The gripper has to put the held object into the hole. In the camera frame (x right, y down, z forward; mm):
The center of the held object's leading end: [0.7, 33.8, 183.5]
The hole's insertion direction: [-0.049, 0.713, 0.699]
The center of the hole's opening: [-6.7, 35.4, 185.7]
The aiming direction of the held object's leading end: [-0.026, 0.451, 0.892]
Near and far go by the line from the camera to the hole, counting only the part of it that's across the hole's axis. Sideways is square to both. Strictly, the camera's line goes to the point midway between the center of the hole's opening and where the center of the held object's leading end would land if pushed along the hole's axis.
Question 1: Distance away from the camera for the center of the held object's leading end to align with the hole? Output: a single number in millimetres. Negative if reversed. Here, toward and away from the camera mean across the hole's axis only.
0
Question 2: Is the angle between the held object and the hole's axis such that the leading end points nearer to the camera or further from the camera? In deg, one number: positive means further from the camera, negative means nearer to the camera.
+19
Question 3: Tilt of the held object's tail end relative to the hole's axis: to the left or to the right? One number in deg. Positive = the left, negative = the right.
0
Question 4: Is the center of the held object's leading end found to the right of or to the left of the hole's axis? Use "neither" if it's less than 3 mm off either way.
Right
